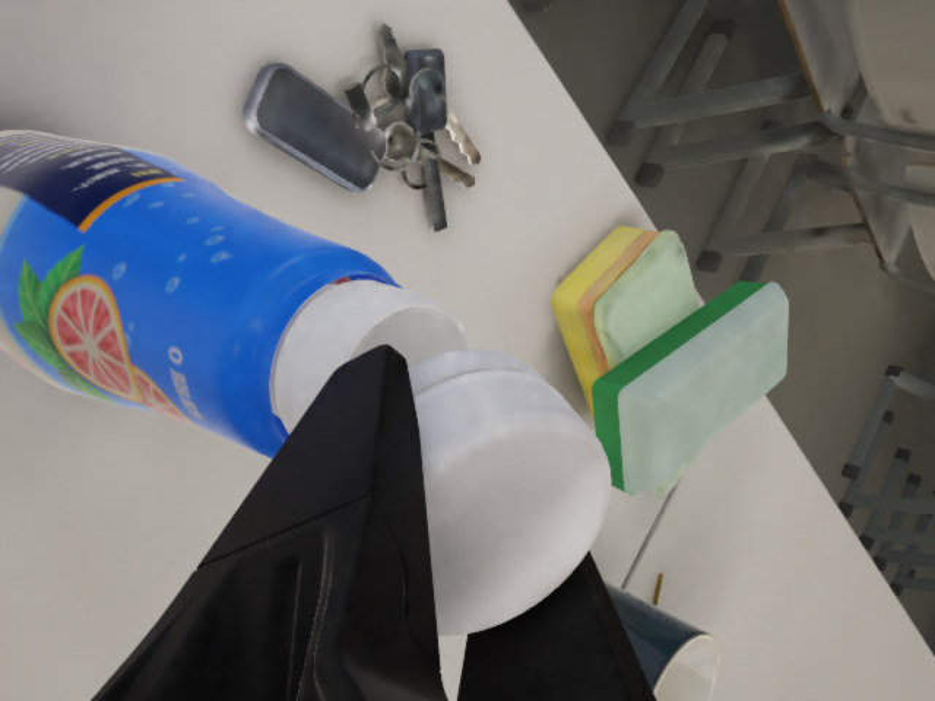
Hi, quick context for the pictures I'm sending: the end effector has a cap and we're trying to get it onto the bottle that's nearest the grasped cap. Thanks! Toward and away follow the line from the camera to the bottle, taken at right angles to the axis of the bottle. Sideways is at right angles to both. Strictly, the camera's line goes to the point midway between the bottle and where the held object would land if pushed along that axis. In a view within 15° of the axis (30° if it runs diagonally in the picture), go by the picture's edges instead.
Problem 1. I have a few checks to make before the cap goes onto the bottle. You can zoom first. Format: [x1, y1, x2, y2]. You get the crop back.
[230, 160, 700, 630]
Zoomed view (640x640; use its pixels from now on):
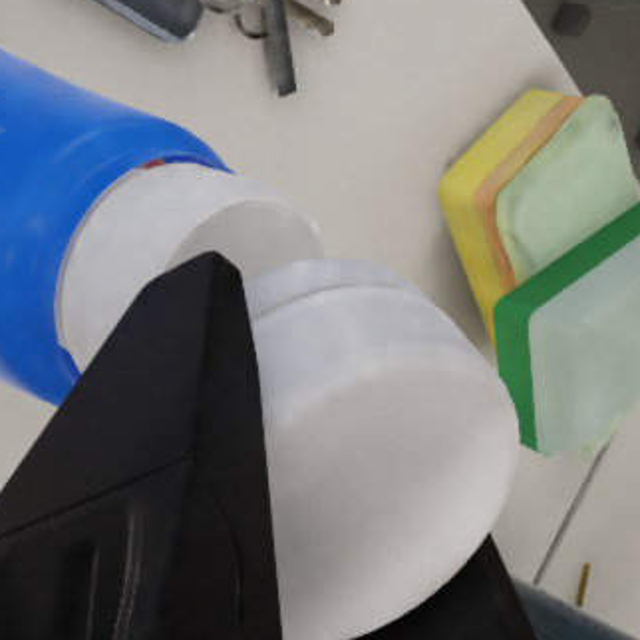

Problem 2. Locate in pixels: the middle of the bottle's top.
[244, 316]

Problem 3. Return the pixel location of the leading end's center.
[289, 405]

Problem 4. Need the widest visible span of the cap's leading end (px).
348 px

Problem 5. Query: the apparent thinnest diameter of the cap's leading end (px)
248 px

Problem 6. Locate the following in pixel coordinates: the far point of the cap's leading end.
[396, 456]

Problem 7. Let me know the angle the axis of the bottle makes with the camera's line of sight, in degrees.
44 degrees

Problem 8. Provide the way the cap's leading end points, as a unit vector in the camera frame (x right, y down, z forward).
[-0.44, -0.47, 0.76]

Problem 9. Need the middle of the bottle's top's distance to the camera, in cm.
15.4 cm

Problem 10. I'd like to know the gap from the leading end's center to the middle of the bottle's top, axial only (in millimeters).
15.9 mm

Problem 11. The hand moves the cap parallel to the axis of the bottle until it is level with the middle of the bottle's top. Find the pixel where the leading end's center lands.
[206, 366]

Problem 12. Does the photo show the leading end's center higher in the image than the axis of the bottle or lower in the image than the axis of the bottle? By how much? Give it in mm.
lower, 7.8 mm

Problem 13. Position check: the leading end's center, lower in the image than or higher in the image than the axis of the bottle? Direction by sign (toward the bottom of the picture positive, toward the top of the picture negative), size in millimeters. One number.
7.8

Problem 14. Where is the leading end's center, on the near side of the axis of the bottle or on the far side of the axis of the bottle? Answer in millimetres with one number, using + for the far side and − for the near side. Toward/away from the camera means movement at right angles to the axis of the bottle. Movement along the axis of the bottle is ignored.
-2.6

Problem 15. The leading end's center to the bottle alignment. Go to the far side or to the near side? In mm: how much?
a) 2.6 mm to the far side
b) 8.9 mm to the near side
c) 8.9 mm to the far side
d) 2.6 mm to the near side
a

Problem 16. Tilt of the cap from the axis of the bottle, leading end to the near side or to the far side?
far side

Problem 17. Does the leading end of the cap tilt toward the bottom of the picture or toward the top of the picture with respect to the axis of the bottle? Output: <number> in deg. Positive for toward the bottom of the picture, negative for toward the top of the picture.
-19

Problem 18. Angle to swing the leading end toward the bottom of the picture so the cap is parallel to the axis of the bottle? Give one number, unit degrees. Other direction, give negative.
19
